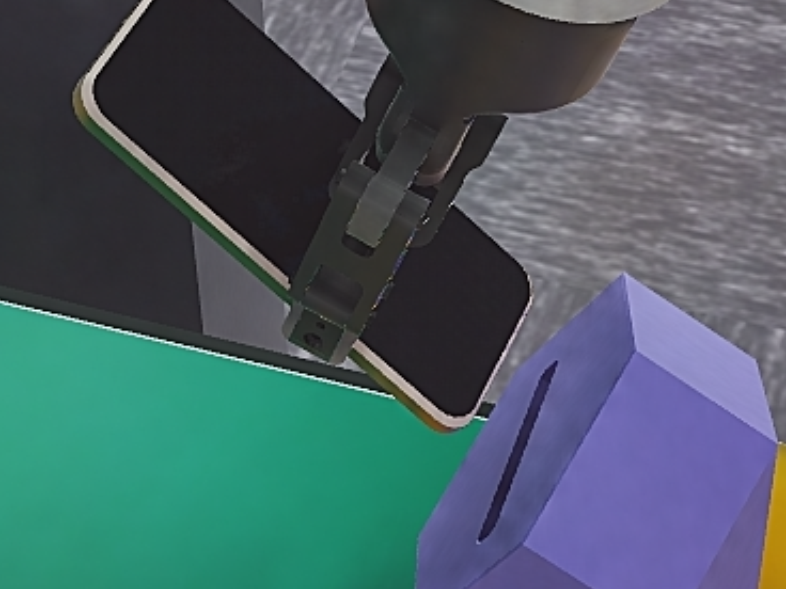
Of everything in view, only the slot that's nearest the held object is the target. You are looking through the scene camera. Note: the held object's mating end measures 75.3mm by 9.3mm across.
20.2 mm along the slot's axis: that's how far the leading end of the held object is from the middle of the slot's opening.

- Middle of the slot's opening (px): (518, 449)
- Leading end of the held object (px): (498, 364)
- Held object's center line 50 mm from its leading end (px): (386, 264)
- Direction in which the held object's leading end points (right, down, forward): [0.73, 0.64, 0.22]
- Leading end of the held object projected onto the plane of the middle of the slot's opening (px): (549, 397)
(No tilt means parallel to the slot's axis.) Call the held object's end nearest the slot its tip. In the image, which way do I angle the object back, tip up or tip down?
Tip up
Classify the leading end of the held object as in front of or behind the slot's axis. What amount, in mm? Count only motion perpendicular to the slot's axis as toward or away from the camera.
Can't tell exactly from this view: probably between 2 mm behind and 14 mm behind. I'd look again from closer, or from another side.
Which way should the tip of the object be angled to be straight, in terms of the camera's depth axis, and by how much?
Toward the camera, 4.0°
